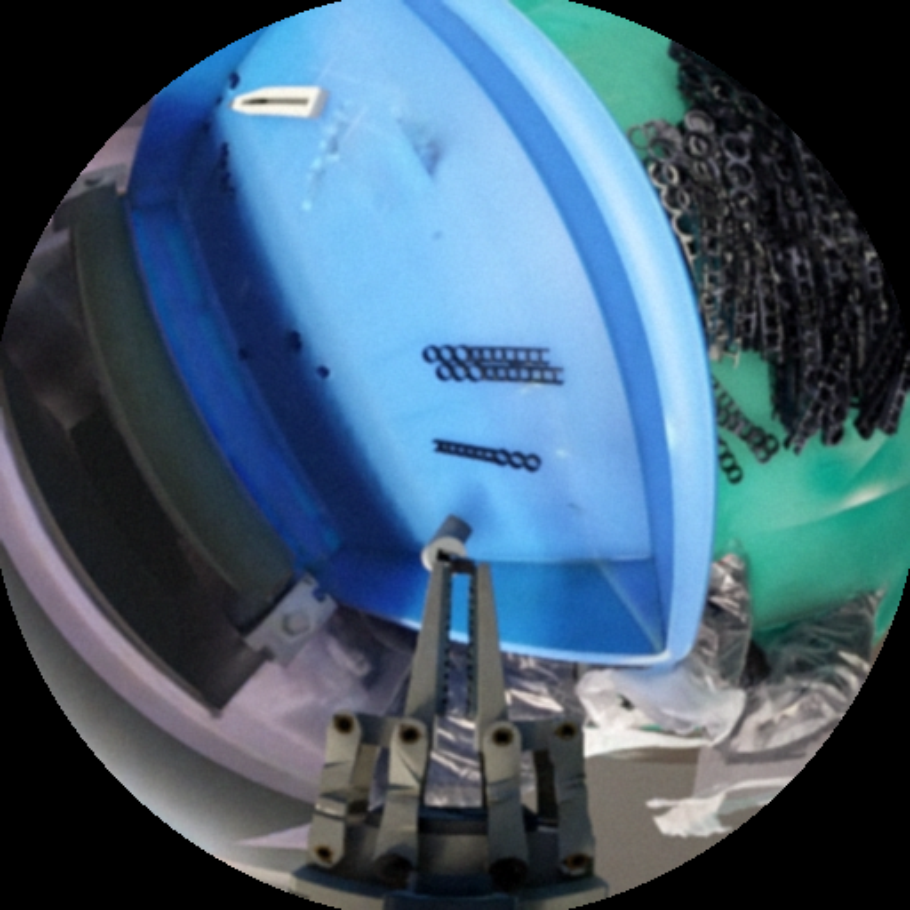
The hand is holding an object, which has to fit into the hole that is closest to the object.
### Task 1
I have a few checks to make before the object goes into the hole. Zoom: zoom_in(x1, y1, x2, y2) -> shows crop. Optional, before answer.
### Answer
zoom_in(380, 450, 560, 630)
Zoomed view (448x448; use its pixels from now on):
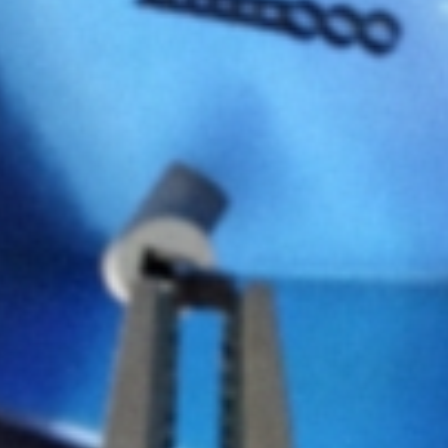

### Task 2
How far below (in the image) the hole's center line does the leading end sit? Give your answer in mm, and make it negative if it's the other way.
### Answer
1.8

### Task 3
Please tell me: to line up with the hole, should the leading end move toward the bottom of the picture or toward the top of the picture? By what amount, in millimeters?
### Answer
1.8 mm up

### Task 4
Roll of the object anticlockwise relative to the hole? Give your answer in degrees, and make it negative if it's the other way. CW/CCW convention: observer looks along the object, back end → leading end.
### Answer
8.7

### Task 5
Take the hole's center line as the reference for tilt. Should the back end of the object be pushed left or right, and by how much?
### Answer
Right, 10.0°

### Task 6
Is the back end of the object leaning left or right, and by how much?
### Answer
Left, 10.0°

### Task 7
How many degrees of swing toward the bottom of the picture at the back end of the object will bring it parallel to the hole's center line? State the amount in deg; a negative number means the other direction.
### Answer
-0.1
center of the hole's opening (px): (167, 267)
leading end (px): (201, 277)
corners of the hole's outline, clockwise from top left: (147, 247), (195, 261), (187, 287), (139, 274)
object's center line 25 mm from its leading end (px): (201, 281)

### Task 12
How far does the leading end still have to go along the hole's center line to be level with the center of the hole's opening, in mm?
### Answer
Can't tell exactly from nearly end-on: about 14 to 33 mm. A look from the side would help.
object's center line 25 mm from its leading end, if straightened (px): (227, 281)
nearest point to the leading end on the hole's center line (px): (181, 269)
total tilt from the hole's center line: 10.0°
